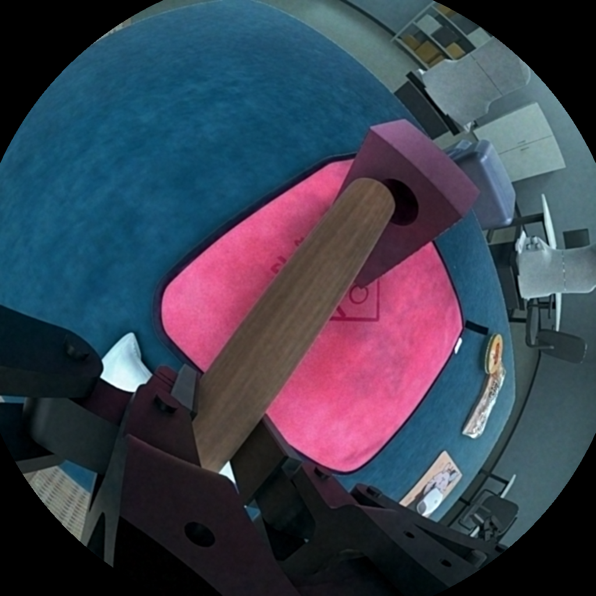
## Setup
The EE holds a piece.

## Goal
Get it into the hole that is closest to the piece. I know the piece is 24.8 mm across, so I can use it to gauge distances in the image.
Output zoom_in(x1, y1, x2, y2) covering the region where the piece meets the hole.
zoom_in(210, 90, 470, 350)
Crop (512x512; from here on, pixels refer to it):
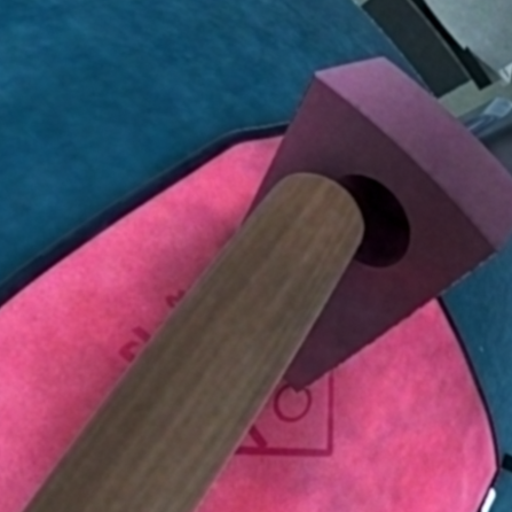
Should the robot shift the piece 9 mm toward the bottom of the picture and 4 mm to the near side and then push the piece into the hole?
Not yet. Tilt the piece's tail end 14° toward the top of the picture, pivoting on its leading end. Then make that move, and push it straight in.
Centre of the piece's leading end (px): (319,211)
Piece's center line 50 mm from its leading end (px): (215,360)
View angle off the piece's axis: 43°
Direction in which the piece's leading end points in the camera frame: [0.56, -0.79, 0.26]
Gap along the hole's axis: 7 mm
